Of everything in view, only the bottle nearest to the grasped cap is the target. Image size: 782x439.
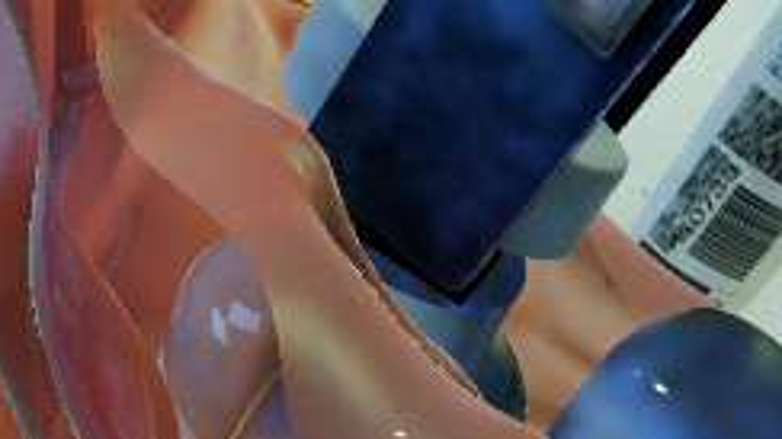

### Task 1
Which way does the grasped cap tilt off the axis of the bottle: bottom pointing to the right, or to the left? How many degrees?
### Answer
Left, 4 deg

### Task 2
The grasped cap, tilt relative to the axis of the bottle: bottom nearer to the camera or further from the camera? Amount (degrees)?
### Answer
Nearer, 11 deg

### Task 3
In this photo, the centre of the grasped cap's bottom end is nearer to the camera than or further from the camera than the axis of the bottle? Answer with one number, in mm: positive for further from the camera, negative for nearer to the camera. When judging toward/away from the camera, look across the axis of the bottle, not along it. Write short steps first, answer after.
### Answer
Bottom at [434, 155], bottle at [423, 229]
Gap along the axis ≈ 15.0 mm
Pushed straight on, it lands at [385, 256]
Its miss has a component of 41.4 px nearer to the camera
Scale that way ≈ 4.15 px/mm
Offset = 41.4 / 4.15 = 10.0 mm
=> -10.0

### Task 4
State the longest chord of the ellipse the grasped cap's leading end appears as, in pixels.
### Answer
342 px

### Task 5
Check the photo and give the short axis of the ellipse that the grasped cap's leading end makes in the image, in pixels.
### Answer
98 px

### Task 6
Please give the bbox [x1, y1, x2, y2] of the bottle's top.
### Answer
[315, 154, 525, 311]

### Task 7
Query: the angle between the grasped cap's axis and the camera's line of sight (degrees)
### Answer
74 deg

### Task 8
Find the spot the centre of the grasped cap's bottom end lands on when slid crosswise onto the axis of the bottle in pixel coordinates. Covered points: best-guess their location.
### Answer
[472, 132]

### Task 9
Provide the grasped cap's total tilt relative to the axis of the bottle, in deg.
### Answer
12 deg
